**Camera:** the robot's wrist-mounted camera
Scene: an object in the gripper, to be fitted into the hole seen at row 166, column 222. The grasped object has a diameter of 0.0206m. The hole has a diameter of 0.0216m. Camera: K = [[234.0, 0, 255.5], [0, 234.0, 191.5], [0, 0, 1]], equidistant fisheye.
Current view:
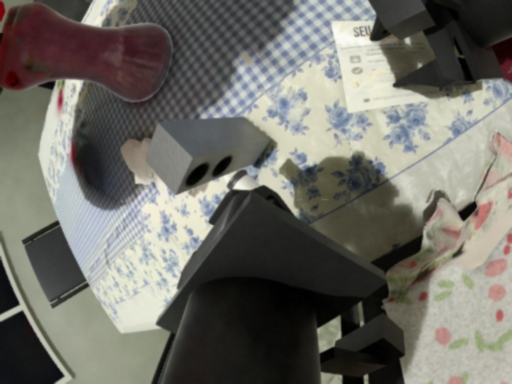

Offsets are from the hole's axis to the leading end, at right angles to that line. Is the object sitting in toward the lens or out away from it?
in

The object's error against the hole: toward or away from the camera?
Toward

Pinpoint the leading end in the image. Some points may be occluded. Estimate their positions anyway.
(235, 178)

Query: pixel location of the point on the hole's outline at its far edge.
(225, 169)

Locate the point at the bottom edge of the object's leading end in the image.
(226, 188)

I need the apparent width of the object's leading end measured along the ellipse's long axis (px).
26

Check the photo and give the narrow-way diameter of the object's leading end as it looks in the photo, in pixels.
8

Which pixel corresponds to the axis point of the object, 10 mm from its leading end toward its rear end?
(244, 186)

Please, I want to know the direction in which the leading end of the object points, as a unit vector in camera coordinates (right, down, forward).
[-0.72, -0.67, 0.20]

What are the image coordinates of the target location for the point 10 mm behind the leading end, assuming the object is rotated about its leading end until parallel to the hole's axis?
(244, 187)

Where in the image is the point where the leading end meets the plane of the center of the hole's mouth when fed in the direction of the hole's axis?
(218, 162)
